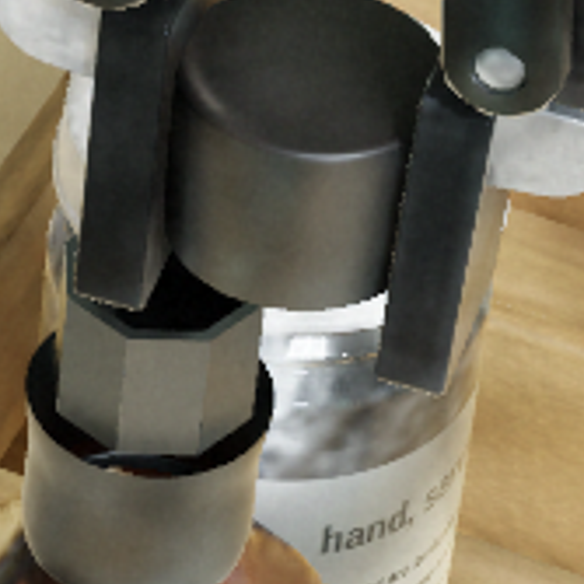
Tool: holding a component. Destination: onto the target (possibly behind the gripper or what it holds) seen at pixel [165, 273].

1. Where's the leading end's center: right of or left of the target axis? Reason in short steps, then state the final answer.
Leading end at (293, 223), target at (165, 273)
Gap along the axis ≈ 14.2 mm
Pushed straight on, it lands at (279, 329)
Its miss has a component of 120.4 px right
Scale that way ≈ 9.94 px/mm
Offset = 120.4 / 9.94 = 12.1 mm
Answer: Right

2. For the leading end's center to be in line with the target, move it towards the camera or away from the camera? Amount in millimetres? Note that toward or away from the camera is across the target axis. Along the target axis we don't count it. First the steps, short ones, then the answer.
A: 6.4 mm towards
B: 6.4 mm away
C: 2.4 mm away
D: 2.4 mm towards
Leading end at (293, 223), target at (165, 273)
Gap along the axis ≈ 14.2 mm
Pushed straight on, it lands at (279, 329)
Its miss has a component of 42.4 px towards the camera
Scale that way ≈ 6.64 px/mm
Offset = 42.4 / 6.64 = 6.4 mm
Answer: B

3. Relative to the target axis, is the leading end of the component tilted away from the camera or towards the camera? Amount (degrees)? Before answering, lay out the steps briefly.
If it were straight, the component would be seen about 49° from end-on
It's seen about 49° from end-on
Its rear end leans 49 - 49 = 0°
Answer: 0°
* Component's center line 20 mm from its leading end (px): (312, 67)
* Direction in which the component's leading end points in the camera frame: [-0.08, 0.77, 0.63]
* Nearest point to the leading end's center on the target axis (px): (177, 167)
